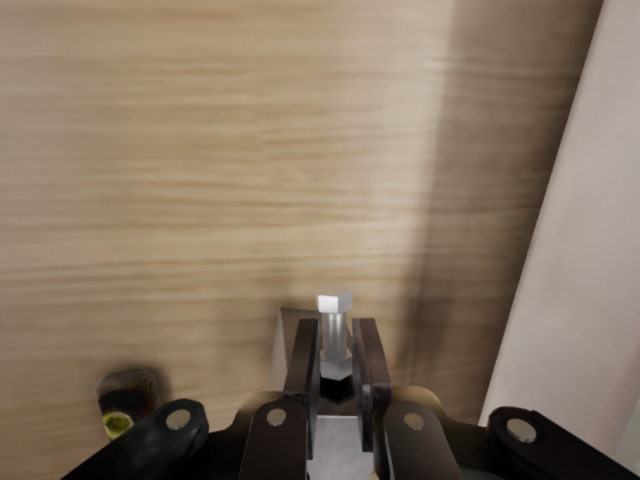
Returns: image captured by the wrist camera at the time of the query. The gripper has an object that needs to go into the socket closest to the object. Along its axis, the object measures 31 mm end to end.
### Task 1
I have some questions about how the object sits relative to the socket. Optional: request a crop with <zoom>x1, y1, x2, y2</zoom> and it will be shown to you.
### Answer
<zoom>250, 250, 430, 430</zoom>
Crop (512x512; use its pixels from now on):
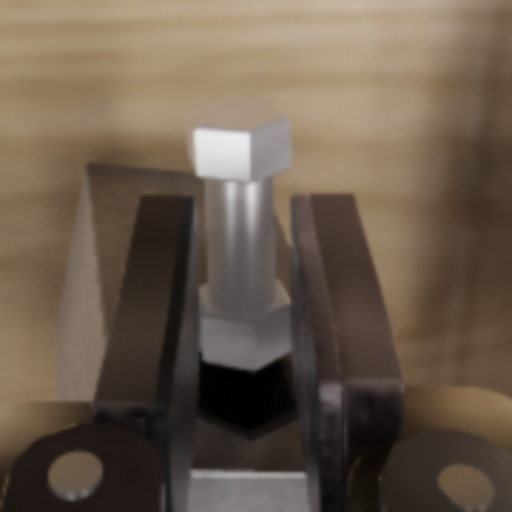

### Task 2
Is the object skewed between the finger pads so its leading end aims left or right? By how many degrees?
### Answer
0°

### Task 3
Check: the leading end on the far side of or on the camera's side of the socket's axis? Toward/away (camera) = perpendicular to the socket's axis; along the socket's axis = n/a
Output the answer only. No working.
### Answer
Far side

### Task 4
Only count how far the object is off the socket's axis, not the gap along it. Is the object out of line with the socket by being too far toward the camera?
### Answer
No

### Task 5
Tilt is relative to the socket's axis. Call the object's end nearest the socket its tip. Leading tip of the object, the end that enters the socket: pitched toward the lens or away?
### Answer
Toward the lens

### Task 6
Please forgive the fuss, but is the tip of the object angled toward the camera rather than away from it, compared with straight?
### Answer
Yes

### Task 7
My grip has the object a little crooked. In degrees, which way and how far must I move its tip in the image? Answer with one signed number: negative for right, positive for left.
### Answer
14°

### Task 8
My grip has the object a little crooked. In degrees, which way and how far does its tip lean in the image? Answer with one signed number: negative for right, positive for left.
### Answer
-14°
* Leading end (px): x=243, y=343
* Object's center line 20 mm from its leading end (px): x=239, y=198
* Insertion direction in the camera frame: [-0.19, 0.94, 0.27]
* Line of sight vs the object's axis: 58°
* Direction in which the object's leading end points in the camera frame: [0.03, 0.98, 0.19]
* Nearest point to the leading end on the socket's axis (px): x=242, y=356
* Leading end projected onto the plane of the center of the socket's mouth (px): x=237, y=370
